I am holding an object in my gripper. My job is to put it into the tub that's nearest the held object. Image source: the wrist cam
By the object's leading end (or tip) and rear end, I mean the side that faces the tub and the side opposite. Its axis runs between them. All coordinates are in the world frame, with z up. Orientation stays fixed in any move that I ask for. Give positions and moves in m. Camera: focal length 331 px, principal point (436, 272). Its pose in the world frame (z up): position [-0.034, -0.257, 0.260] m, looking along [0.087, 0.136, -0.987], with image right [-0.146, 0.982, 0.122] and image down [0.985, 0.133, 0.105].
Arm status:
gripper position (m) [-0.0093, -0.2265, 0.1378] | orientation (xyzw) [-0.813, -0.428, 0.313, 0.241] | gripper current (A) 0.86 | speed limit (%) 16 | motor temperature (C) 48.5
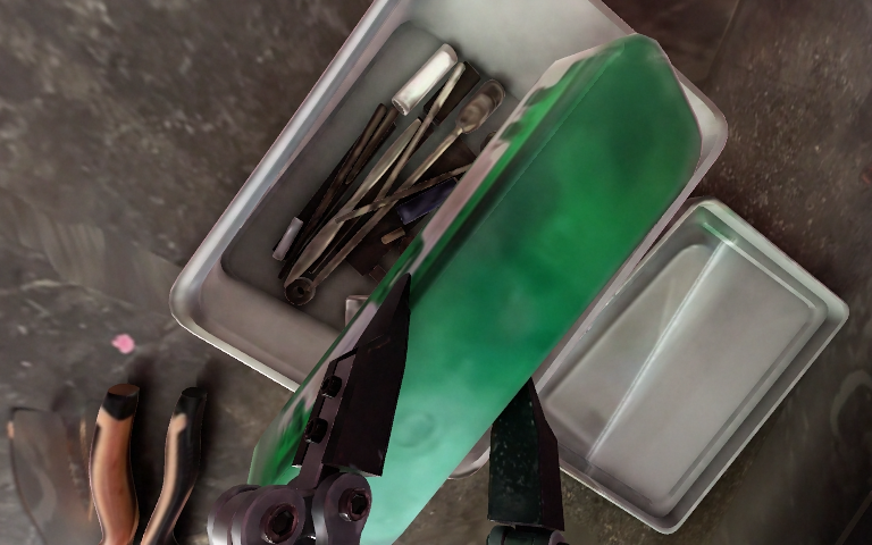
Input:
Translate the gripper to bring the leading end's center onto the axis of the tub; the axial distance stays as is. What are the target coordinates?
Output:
[-0.0487, -0.2183, 0.1378]
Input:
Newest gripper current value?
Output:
0.86 A
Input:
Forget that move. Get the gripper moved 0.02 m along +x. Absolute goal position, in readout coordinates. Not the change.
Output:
[0.0107, -0.2265, 0.1378]
